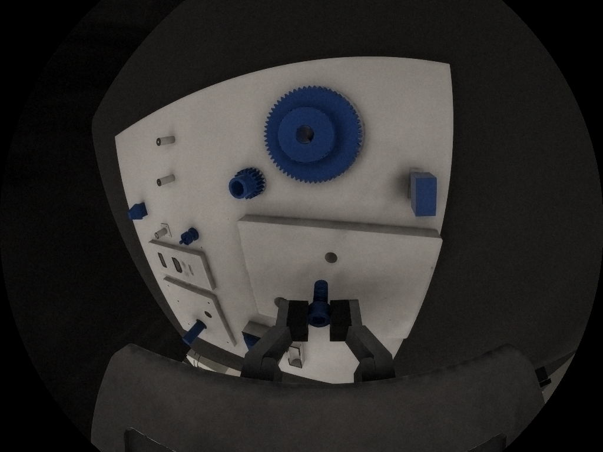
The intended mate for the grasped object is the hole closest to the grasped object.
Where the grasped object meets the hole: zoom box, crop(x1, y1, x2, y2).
crop(290, 250, 390, 350)
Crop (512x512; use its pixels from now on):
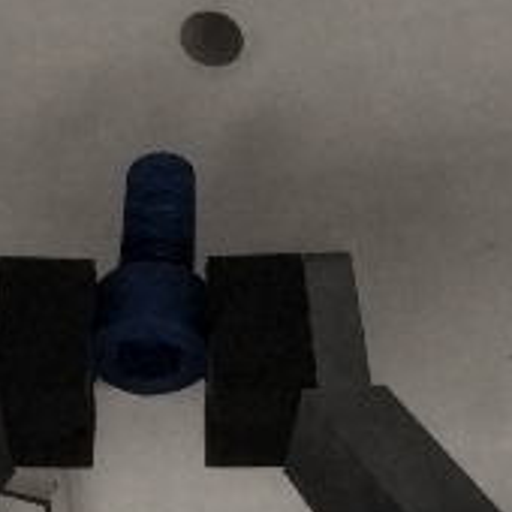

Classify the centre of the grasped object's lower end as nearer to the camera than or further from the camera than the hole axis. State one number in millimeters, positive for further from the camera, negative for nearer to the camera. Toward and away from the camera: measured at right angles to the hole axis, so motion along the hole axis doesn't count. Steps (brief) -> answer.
Leading end at (161, 174), hole at (211, 39)
Gap along the axis ≈ 25.8 mm
Pushed straight in, it lands at (206, 57)
Its miss has a component of 18.3 px further from the camera
Scale that way ≈ 5.88 px/mm
Offset = 18.3 / 5.88 = 3.1 mm
Answer: 3.1

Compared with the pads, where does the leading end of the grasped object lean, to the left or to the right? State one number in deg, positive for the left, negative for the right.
-3

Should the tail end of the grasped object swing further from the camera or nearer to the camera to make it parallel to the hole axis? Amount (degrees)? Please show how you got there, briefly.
If it were straight, the grasped object would be seen about 43° from end-on
It's seen about 41° from end-on
Its tail end leans 43 - 41 = 2° nearer to the camera, so its leading end points further from the camera
Answer: further, 2°

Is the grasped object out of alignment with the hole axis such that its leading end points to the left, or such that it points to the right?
left

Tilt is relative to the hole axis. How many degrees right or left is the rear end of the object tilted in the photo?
11° right.

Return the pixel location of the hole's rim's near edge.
(220, 14)

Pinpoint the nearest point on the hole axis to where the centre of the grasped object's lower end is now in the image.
(166, 155)

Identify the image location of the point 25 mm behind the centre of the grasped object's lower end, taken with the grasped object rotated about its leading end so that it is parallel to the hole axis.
(100, 324)
